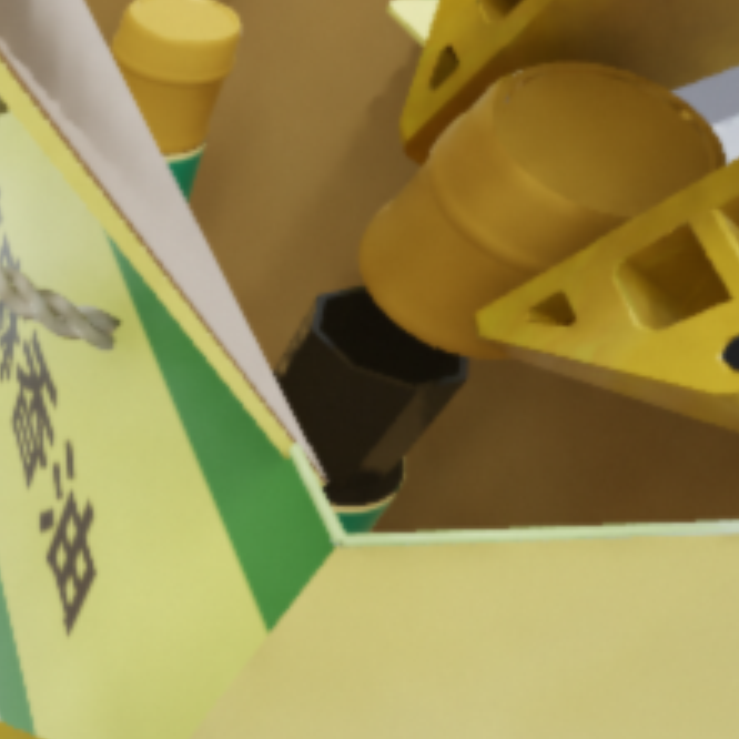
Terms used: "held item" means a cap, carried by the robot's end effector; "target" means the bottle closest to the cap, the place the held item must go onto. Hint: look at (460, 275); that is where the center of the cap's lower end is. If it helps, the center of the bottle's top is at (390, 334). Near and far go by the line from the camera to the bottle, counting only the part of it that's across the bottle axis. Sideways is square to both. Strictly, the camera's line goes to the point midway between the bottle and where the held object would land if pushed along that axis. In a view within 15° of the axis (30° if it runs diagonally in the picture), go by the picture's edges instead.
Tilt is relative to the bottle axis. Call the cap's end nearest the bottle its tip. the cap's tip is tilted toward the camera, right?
no

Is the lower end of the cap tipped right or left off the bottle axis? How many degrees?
7.7° left

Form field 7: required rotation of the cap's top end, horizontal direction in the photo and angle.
Left, 7.7°

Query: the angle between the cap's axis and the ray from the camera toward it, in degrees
46.9

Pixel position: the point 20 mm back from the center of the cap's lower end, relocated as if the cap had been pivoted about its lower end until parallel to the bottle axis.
(530, 178)

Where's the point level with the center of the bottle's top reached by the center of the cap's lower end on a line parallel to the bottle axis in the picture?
(417, 336)
